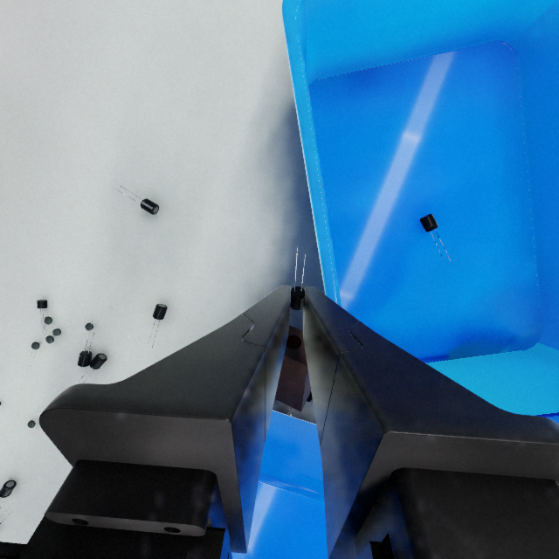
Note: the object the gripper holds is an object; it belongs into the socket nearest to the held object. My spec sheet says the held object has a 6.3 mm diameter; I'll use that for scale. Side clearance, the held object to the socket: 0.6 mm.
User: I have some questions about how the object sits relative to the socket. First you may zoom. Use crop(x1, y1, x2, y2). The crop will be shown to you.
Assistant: crop(200, 220, 350, 370)
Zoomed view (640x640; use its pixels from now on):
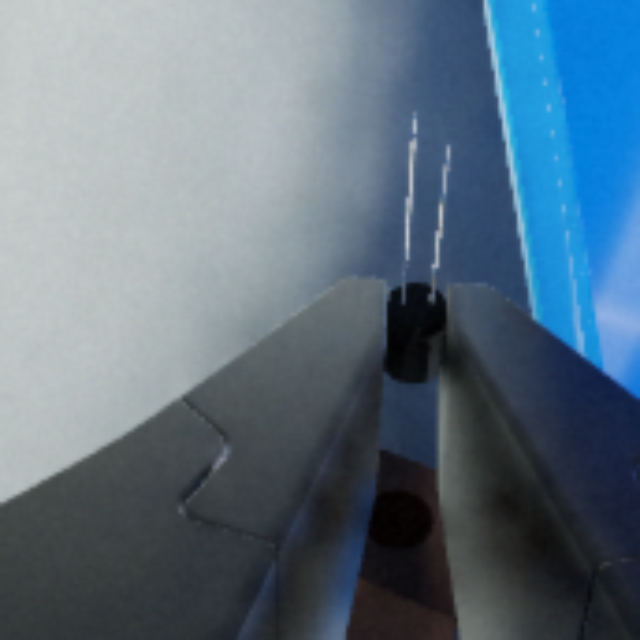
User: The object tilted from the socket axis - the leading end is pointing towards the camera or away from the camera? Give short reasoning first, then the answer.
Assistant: Leading end at (411, 360)
20 mm back along its center line: (426, 206)
If it were straight, that would be at (423, 189)
The difference has a component of 16.0 px towards the camera
At about 7.23 px/mm, that's 16.0 / 7.23 = 2.2 mm
Its rear end leans asin(2.2 / 20) = 6° that way, so its leading end points away from the camera
=> Away
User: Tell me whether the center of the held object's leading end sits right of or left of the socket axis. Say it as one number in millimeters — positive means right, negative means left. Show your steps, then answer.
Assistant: Leading end at (411, 360), socket at (397, 519)
Gap along the axis ≈ 21.8 mm
Pushed straight in, it lands at (401, 507)
Its miss has a component of 3.1 px right
Scale that way ≈ 9.52 px/mm
Offset = 3.1 / 9.52 = 0.3 mm
=> 0.3
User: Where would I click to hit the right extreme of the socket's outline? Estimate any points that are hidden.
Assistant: (434, 522)
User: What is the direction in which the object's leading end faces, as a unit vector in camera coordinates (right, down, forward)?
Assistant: [-0.01, 0.70, 0.72]
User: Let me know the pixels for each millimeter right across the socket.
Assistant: 9.6
